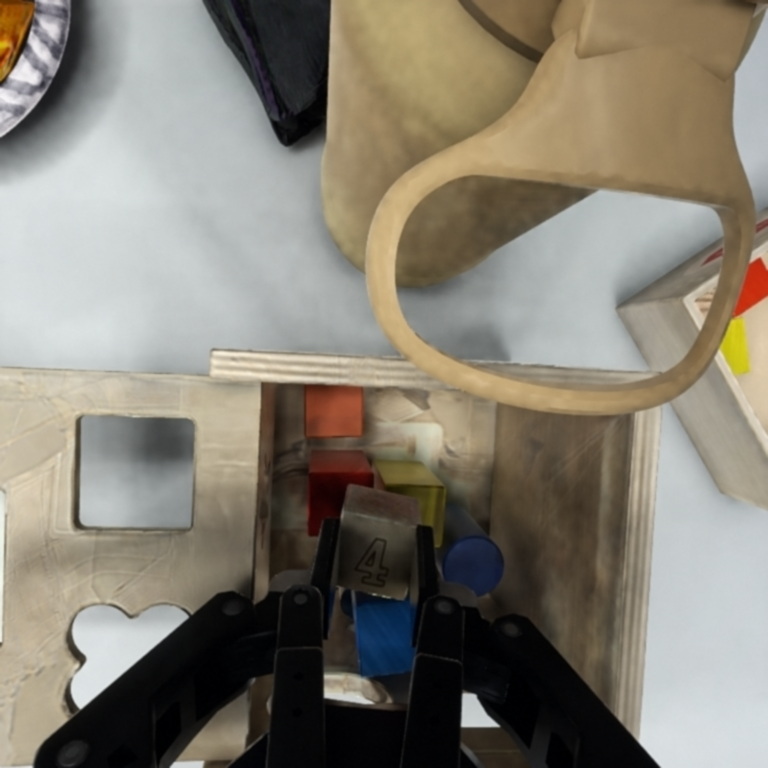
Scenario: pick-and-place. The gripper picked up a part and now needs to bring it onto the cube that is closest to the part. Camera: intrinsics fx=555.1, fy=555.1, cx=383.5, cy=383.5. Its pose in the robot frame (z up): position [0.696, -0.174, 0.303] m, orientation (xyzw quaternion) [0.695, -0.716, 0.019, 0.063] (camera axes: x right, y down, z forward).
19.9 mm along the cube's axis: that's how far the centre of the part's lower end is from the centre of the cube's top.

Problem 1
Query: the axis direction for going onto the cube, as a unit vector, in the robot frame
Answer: [0.00, 0.00, -1.00]
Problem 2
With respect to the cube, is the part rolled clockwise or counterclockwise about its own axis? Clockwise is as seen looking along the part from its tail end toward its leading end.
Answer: Clockwise
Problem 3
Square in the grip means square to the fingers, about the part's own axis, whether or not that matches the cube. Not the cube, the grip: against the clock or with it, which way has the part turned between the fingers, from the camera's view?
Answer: with
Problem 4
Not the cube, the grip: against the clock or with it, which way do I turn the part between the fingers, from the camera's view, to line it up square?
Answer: against
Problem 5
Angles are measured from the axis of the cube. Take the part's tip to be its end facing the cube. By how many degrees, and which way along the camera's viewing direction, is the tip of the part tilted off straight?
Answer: 5.3° toward the camera
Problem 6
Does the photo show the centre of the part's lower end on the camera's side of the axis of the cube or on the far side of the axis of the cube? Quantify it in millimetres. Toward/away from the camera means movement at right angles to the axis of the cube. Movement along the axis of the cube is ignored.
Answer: Far side, 6 mm
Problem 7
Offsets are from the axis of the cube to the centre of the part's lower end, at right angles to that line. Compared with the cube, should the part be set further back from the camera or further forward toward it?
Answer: Further forward
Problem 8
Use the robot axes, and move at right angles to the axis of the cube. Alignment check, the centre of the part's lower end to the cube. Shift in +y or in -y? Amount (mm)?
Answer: +y, 13 mm
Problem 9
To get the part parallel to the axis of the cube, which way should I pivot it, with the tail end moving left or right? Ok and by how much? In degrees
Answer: Right, 8.1 degrees
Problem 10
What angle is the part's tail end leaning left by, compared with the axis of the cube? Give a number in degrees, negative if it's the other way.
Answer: 8.1
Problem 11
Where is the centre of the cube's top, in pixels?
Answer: (341, 504)
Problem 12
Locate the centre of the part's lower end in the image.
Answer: (375, 523)
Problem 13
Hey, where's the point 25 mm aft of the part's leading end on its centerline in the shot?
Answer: (374, 553)
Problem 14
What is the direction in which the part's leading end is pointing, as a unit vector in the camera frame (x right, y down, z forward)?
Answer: [0.00, -0.18, 0.98]
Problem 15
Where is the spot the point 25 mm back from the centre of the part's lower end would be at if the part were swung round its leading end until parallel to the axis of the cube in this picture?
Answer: (382, 545)
